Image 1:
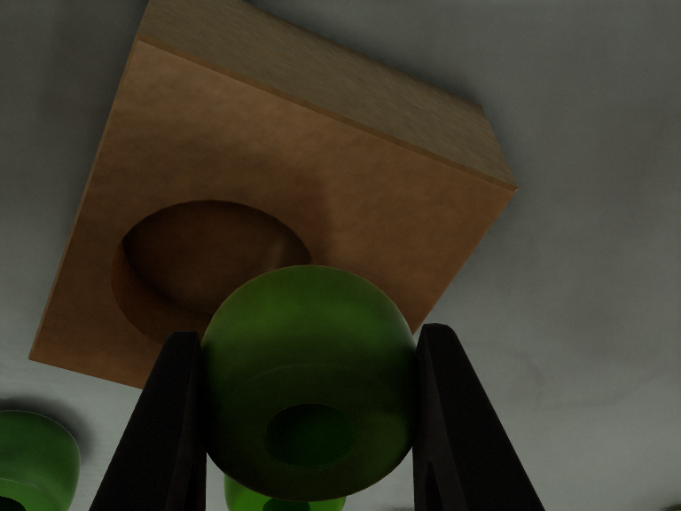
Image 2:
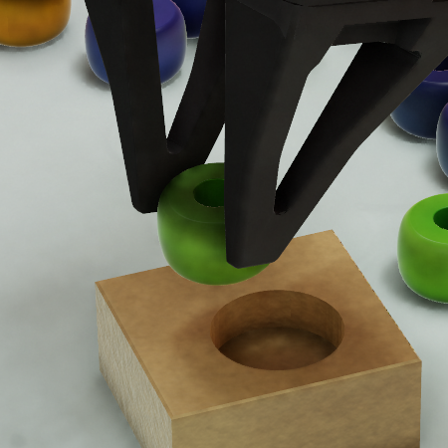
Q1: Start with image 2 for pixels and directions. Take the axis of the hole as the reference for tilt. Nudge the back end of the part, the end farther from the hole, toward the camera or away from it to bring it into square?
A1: Away from it

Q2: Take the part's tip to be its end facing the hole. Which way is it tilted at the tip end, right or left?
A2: right

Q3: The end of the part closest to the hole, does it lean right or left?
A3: It leans right.

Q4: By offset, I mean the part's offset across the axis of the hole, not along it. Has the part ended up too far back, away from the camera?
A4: Yes

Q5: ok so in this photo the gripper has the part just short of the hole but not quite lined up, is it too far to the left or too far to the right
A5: too far to the left
